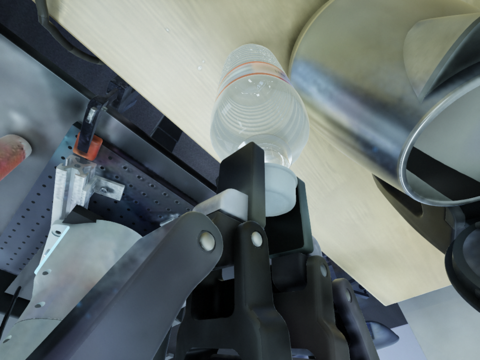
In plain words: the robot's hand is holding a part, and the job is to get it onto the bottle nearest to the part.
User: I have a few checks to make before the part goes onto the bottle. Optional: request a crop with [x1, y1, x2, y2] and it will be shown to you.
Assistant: [210, 130, 310, 230]
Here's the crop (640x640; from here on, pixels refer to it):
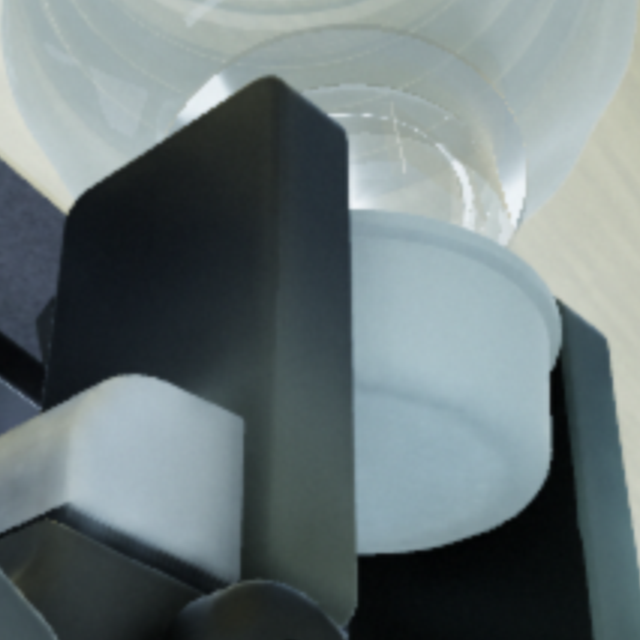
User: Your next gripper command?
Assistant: Tilt the part's back end 8° right and 17° toward the camera, pivoting on its leading end. Then push it straight on.
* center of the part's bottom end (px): (357, 330)
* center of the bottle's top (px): (351, 279)
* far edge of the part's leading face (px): (379, 429)
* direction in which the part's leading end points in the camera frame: [0.08, -0.82, 0.56]
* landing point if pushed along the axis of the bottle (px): (351, 287)
